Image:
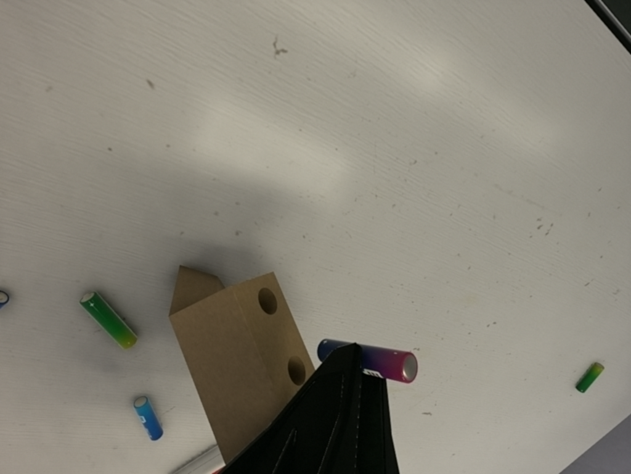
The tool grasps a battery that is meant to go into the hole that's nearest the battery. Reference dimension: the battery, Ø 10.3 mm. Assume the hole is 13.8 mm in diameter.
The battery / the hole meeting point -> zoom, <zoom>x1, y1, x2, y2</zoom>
<zoom>250, 260, 410, 420</zoom>
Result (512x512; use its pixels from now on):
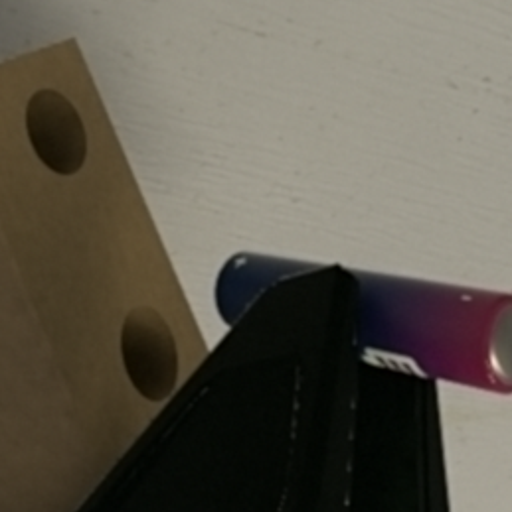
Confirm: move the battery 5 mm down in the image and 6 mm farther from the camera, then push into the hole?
Not yet. Tilt the battery's tail end 18° up in the image and 20° farther from the camera, pivoting on its leading end. Then make that move, and push it straight in.
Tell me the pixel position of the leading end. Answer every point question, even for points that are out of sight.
(234,288)
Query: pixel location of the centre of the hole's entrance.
(150,352)
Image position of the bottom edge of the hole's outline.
(162,400)
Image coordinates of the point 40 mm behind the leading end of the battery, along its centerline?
(478,337)
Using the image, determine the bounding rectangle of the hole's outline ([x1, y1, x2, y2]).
[120, 304, 178, 401]
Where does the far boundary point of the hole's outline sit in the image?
(175,343)
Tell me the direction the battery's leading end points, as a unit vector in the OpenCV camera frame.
[-0.64, 0.13, 0.75]
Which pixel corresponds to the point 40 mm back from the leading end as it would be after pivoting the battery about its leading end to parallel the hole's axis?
(504,202)
